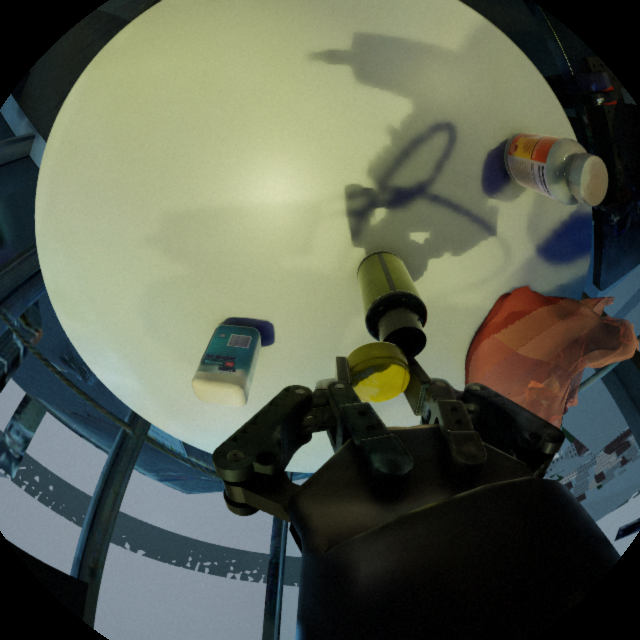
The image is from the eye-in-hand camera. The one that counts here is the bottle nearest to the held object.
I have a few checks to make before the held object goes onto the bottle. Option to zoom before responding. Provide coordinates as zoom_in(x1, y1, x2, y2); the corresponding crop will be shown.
zoom_in(290, 240, 500, 450)
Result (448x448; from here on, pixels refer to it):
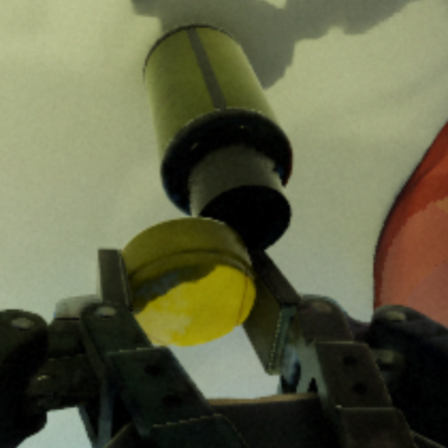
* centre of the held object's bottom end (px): [181, 265]
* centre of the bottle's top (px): [243, 223]
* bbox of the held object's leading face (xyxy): [115, 216, 245, 305]
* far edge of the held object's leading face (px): [192, 303]
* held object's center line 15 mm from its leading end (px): [188, 304]
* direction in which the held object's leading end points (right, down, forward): [0.01, -0.62, 0.78]
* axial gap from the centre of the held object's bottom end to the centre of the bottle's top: 17.2 mm
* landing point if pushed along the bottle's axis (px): [175, 225]
